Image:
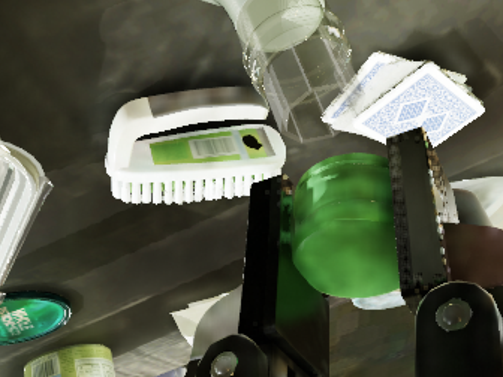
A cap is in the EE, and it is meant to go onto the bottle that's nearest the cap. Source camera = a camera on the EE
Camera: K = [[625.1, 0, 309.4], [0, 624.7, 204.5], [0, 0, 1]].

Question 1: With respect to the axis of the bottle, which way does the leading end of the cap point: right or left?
right
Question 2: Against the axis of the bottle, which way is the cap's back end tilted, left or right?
left
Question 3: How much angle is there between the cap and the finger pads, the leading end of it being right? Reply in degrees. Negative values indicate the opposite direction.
0
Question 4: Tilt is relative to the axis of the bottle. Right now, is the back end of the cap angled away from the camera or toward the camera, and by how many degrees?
Toward the camera, 17 degrees
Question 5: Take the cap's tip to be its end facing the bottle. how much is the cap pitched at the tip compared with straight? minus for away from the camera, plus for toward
-17°
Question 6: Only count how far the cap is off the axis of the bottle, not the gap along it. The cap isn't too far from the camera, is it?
Yes, it is.
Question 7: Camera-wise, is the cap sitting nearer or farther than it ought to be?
farther
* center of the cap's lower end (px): x=355, y=196
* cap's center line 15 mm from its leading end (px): x=358, y=253
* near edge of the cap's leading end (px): x=342, y=153
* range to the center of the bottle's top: 13.9 cm
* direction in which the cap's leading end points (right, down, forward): [0.01, -0.75, 0.67]
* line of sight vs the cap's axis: 47 degrees
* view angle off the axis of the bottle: 55 degrees
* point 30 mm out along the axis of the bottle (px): x=372, y=229
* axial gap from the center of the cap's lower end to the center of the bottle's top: 20.5 mm
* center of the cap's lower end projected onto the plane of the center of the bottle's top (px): x=322, y=120
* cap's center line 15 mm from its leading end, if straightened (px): x=382, y=258
